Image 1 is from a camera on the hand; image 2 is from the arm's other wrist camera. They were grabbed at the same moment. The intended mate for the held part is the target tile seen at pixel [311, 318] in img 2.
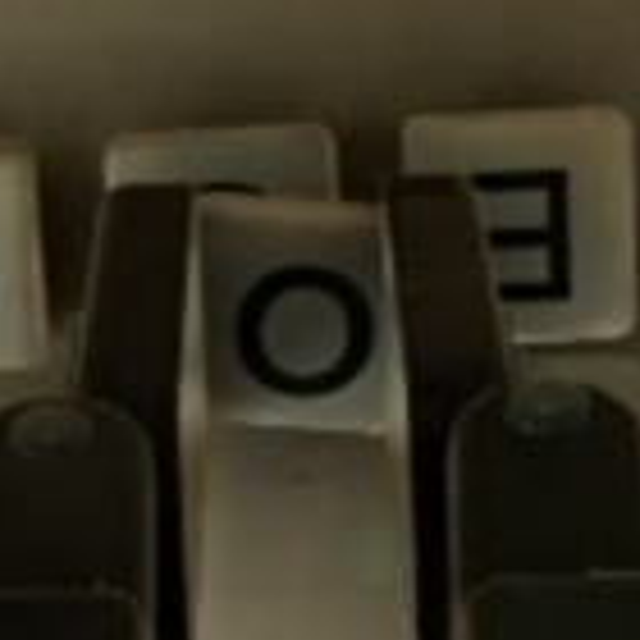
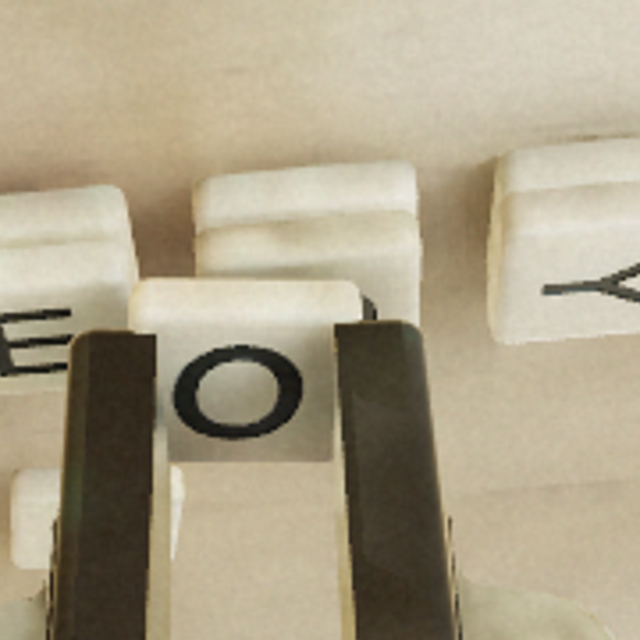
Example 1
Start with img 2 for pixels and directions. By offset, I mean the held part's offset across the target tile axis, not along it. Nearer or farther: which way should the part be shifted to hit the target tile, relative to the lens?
Farther
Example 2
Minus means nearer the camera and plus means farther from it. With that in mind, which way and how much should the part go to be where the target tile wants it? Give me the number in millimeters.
+3.6 mm
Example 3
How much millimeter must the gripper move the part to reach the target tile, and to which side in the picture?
6.7 mm to the right
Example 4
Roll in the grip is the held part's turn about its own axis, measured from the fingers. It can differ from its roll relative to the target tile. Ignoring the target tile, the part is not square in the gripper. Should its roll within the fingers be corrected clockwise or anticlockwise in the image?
Anticlockwise
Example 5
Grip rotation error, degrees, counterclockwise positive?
-6°
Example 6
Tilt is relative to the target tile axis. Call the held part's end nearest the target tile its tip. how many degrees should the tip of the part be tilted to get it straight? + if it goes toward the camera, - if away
+14°
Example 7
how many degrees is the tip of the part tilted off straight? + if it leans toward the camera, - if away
-14°
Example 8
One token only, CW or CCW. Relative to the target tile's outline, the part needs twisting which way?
CCW
